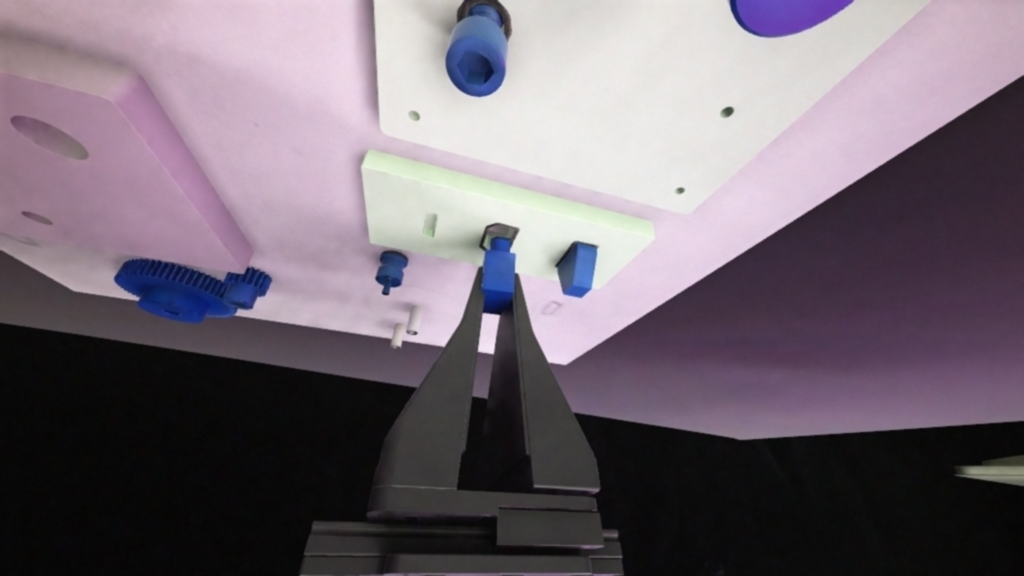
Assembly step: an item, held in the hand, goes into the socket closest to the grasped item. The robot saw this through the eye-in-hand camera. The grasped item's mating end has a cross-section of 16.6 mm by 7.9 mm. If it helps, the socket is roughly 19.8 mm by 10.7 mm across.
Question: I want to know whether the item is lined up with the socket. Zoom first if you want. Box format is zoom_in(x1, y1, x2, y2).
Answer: zoom_in(430, 170, 570, 310)
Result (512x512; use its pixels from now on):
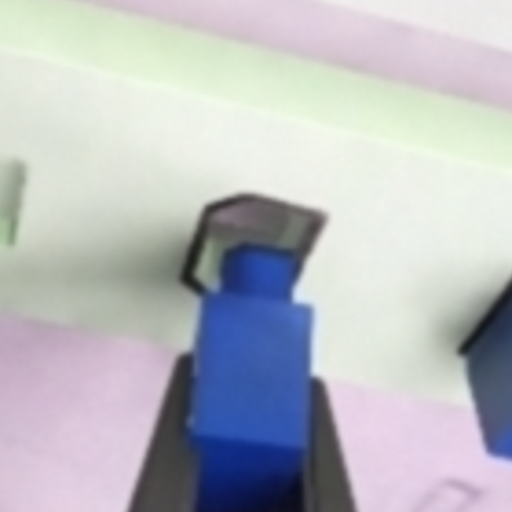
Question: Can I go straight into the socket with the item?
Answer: Not yet. Twist the item 6° clockwise, as seen from its back end. Then slide it straight in.
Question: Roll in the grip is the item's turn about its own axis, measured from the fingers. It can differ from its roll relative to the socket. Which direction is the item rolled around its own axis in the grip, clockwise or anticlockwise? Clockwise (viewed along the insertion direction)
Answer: anticlockwise
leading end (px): [249, 286]
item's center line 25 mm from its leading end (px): [235, 475]
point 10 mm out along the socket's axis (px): [240, 326]
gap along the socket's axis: 4.3 mm
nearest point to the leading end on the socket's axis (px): [245, 285]
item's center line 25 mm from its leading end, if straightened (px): [230, 477]
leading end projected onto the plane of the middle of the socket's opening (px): [252, 257]
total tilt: 2°
